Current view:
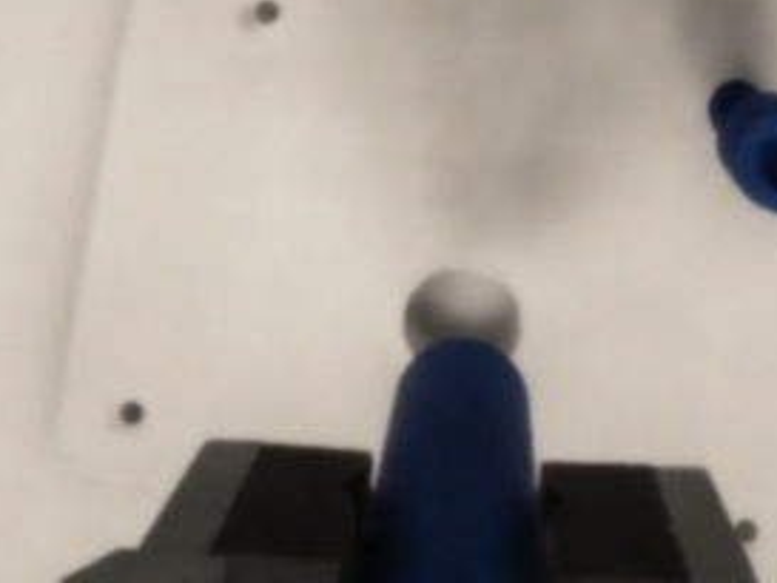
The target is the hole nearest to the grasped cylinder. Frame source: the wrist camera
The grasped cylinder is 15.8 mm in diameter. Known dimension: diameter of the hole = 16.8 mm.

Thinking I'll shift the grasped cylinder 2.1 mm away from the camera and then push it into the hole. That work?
No. Swing the grasped cylinder's tail end 7° away from the camera, pivoting on its leading end. Then make that move, and guide it straight in.
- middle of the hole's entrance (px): (462,323)
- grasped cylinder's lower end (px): (461,406)
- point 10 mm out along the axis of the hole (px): (460,365)
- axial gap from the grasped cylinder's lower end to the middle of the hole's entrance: 21.3 mm
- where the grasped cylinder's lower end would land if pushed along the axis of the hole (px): (466,309)
